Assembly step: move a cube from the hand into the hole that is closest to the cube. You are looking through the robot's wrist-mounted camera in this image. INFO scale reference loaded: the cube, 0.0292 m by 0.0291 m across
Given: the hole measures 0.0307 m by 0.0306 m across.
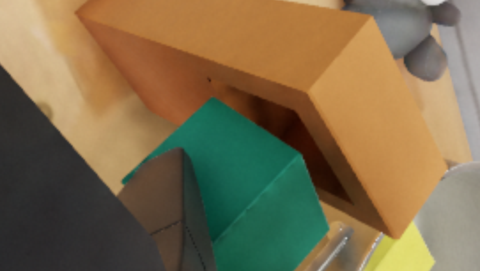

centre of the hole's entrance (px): [277, 138]
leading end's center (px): [271, 160]
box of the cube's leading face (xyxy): [212, 94, 331, 229]
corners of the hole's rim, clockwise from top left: [206, 76], [295, 110], [354, 205], [263, 159]
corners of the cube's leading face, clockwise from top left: [212, 94], [302, 152], [331, 229], [247, 166]
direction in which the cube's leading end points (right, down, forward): [0.72, -0.59, 0.36]
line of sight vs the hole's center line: 73 deg
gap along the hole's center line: 3.0 mm
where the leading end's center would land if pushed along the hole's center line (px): [278, 151]
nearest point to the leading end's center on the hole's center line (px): [269, 148]

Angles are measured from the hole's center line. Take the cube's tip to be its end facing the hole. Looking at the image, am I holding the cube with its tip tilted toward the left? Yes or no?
No

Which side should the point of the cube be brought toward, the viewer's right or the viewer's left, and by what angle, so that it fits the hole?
The viewer's left, 4°

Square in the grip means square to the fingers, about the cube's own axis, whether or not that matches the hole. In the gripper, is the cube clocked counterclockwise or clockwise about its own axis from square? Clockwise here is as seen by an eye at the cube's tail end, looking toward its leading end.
clockwise

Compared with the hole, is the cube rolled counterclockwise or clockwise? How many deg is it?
11 deg clockwise

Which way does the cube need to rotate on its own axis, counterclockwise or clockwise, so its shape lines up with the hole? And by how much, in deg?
11 deg counterclockwise

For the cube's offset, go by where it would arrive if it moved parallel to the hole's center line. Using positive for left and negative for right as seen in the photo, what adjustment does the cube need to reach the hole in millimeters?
+2.1 mm

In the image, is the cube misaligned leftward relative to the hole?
No

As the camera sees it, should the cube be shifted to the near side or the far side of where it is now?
the near side

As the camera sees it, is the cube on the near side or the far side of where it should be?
the far side

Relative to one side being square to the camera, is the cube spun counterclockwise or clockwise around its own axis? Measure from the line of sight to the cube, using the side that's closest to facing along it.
counterclockwise
